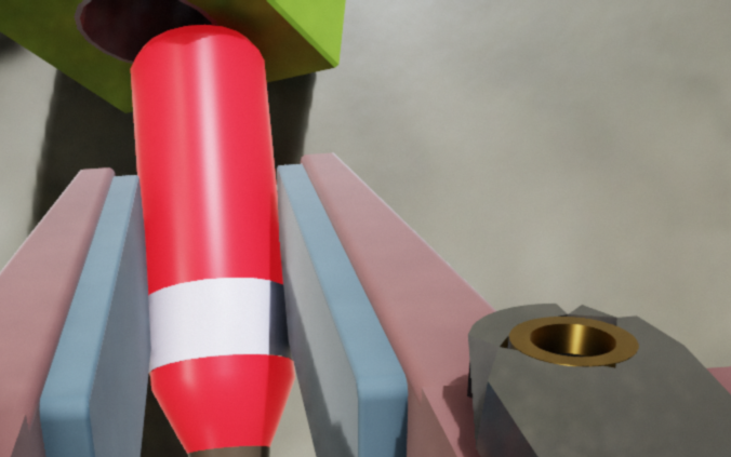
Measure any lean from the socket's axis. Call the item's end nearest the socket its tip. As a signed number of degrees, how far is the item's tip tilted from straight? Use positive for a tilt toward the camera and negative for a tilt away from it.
-2.0°

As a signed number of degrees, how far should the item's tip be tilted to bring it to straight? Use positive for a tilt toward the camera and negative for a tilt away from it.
+2.0°

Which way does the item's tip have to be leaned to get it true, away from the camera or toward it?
Toward

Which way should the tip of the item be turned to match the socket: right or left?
Right

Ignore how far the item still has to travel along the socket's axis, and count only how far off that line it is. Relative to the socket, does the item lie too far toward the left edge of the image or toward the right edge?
It lies too far toward the right edge.

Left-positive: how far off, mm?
-6.6 mm
